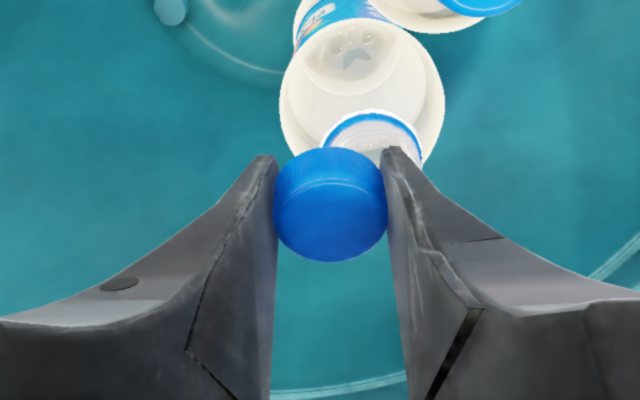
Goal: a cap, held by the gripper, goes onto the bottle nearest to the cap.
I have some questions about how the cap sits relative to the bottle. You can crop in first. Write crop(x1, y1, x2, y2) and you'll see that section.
crop(170, 40, 480, 350)
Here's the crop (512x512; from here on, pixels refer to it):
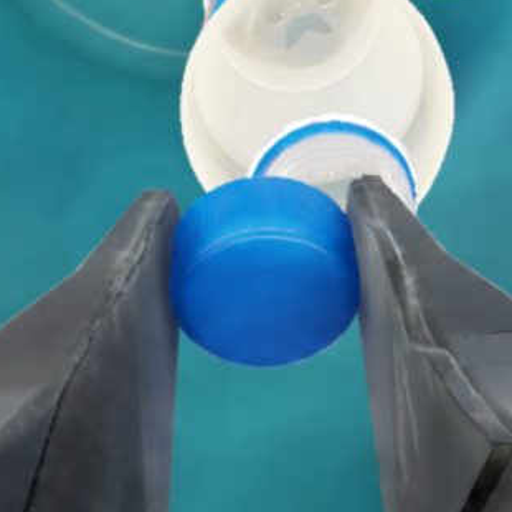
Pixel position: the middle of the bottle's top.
(338, 236)
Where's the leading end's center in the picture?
(263, 253)
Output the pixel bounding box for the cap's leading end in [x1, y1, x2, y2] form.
[171, 175, 355, 322]
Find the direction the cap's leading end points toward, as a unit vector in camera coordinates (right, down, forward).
[-0.02, -0.61, 0.79]
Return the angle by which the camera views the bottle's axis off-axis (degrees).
28°
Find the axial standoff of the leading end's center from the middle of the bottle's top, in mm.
4 mm
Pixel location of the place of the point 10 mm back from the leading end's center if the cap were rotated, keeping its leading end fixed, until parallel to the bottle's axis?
(264, 284)
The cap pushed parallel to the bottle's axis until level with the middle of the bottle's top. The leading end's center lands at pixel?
(263, 242)
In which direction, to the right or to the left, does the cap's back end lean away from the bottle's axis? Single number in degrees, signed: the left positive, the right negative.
0
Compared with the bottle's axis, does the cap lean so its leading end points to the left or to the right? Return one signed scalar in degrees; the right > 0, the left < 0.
0
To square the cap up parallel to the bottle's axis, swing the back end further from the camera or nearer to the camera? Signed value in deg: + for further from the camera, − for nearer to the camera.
-9
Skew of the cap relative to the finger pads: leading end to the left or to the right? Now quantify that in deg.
left, 2°
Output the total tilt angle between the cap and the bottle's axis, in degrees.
9°
